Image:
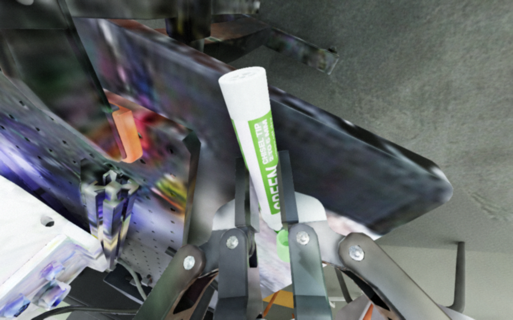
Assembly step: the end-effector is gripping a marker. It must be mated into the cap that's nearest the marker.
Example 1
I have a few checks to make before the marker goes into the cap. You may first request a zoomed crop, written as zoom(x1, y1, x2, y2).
zoom(220, 200, 320, 300)
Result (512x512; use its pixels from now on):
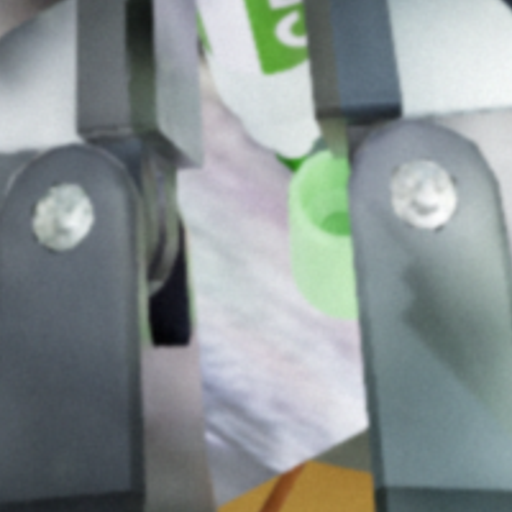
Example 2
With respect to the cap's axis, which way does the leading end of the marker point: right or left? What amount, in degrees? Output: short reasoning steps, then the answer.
Leading end at (294, 158)
30 mm back along its center line: (265, 36)
If it were straight, that would be at (282, 29)
The difference has a component of 17.7 px left
At about 7.72 px/mm, that's 17.7 / 7.72 = 2.3 mm
Its tail end leans asin(2.3 / 30) = 4° that way, so its leading end points right
Answer: Right, 4 degrees
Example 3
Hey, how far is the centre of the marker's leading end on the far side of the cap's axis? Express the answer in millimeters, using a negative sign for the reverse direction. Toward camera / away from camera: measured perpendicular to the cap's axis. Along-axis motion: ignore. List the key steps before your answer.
Leading end at (294, 158), cap at (341, 195)
Gap along the axis ≈ 15.5 mm
Pushed straight in, it lands at (299, 212)
Its miss has a component of 16.5 px closer to the camera
Scale that way ≈ 5.96 px/mm
Offset = 16.5 / 5.96 = 2.8 mm
Answer: -2.8
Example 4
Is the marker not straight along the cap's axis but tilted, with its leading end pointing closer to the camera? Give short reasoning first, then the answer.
If it were straight, the marker would be seen about 32° from end-on
It's seen about 30° from end-on
Its tail end leans 32 - 30 = 2° closer to the camera, so its leading end points farther from the camera
Answer: No
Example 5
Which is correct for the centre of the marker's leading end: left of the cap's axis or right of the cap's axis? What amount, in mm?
Left, 6.9 mm
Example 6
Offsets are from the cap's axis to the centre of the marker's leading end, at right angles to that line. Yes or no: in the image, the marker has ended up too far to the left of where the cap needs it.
Yes
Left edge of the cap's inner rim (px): (299, 196)
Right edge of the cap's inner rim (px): (384, 195)
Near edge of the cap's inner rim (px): (344, 236)
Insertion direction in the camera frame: [0.12, 0.79, 0.60]
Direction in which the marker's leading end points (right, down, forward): [0.20, 0.76, 0.61]
